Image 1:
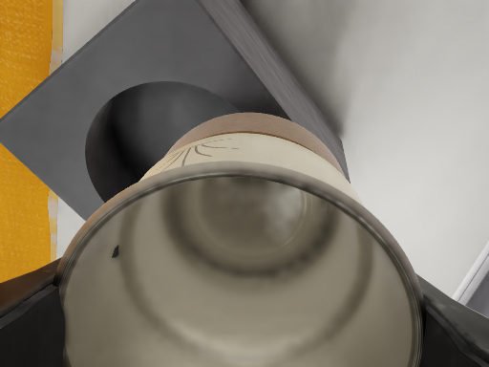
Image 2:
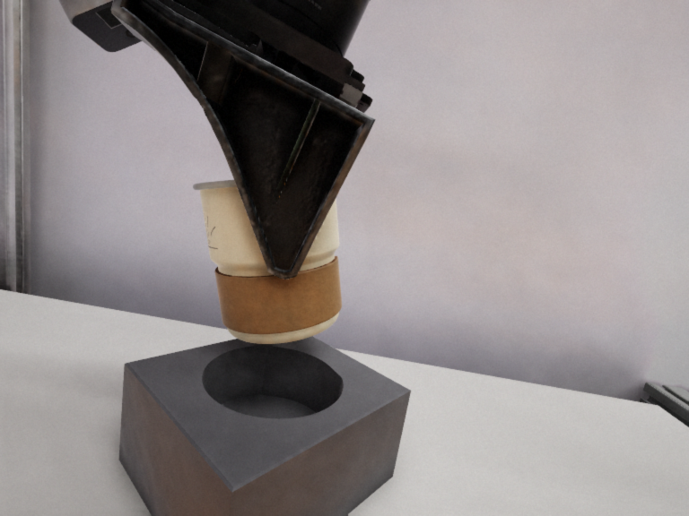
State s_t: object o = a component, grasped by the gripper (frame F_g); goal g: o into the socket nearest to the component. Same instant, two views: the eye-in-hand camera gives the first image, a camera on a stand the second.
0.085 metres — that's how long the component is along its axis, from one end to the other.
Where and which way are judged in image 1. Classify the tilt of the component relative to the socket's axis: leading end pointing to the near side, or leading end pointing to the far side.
Far side
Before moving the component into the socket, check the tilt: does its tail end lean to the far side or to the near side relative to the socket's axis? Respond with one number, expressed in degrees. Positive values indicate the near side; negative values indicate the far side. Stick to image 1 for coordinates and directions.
13
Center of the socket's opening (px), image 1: [175, 168]
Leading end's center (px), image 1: [250, 202]
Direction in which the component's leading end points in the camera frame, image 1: [0.05, -0.32, 0.95]
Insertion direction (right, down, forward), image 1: [0.07, -0.52, 0.85]
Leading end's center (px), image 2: [284, 323]
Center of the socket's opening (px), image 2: [275, 375]
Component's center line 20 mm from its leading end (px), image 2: [281, 291]
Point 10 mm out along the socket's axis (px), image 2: [277, 358]
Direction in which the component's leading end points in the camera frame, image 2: [0.07, 0.98, 0.20]
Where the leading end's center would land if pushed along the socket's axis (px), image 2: [281, 349]
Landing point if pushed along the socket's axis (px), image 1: [253, 178]
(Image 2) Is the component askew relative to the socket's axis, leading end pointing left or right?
Right
